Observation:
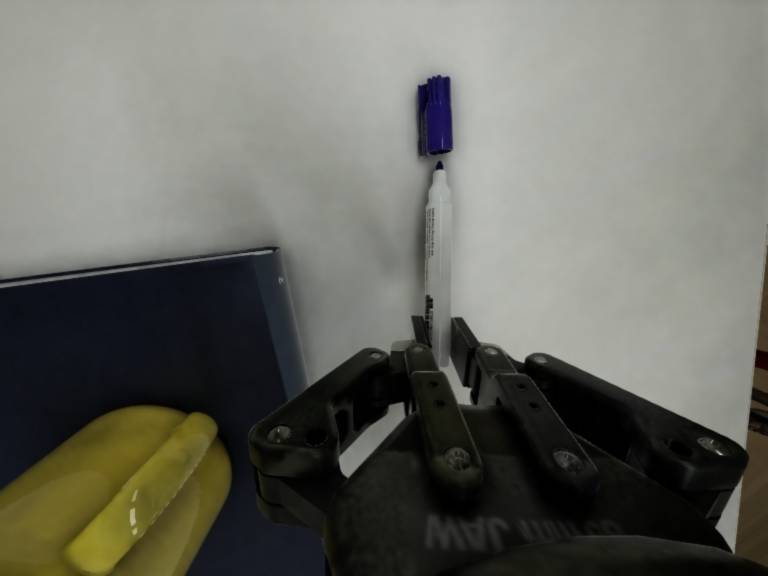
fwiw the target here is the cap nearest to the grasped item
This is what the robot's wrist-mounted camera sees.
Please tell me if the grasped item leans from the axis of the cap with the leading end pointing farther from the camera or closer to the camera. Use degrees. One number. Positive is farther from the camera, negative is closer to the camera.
22.0
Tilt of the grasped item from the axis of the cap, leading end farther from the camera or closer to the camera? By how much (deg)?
22.0° farther
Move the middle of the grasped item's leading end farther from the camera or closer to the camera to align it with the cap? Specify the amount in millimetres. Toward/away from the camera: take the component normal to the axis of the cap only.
Unclear from this view: somewhere between 11 mm closer and 3 mm farther. I'd look again from closer, or from another side.
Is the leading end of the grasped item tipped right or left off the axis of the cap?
Right
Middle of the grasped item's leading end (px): [439, 161]
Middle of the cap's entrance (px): [439, 152]
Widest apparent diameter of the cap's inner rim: 22 px
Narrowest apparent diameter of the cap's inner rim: 4 px
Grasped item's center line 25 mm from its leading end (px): [439, 200]
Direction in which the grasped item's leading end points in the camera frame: [0.04, -0.99, 0.12]
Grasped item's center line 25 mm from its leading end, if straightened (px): [441, 203]
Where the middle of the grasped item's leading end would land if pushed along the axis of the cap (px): [439, 152]
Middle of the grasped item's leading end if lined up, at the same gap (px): [440, 161]
